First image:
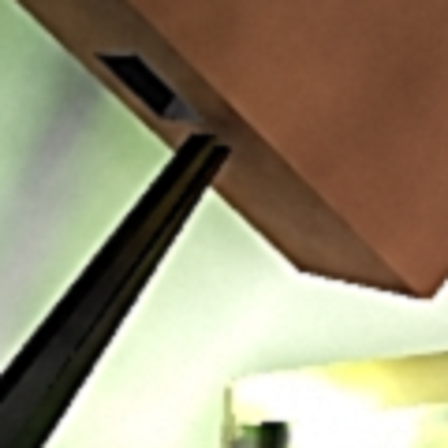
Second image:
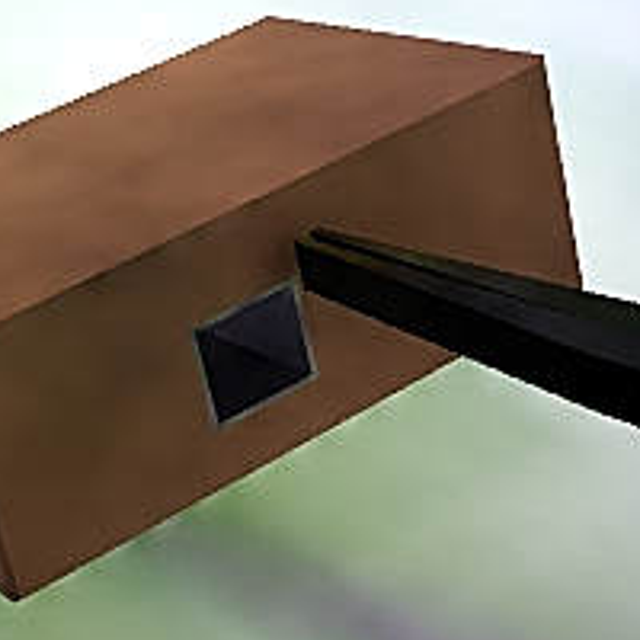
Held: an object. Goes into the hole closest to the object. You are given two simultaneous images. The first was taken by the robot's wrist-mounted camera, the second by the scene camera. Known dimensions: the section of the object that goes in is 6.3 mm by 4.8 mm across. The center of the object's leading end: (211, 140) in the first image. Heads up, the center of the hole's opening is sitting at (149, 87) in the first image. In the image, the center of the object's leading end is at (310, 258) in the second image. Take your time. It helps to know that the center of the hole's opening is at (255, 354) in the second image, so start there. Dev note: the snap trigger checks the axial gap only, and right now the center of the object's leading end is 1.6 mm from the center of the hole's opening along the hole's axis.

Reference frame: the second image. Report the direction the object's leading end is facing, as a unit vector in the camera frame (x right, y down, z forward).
[-0.50, -0.20, 0.84]
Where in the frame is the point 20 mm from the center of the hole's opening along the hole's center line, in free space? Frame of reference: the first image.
(43, 237)
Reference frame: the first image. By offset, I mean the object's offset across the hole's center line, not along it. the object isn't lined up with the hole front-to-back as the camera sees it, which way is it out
forward, toward the camera
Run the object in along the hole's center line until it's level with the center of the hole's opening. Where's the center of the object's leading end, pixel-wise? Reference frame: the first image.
(220, 128)
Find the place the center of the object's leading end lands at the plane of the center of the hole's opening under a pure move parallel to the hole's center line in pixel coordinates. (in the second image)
(299, 254)
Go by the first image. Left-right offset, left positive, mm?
-9.0 mm
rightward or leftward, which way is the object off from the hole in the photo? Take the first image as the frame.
rightward
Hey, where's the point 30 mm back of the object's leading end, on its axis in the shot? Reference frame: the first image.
(50, 368)
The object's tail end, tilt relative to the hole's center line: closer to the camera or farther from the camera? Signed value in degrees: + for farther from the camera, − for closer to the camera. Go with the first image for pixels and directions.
1
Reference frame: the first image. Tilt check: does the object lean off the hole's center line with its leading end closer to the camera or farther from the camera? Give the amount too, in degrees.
closer, 1°
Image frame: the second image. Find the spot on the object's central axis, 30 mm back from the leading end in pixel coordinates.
(561, 338)
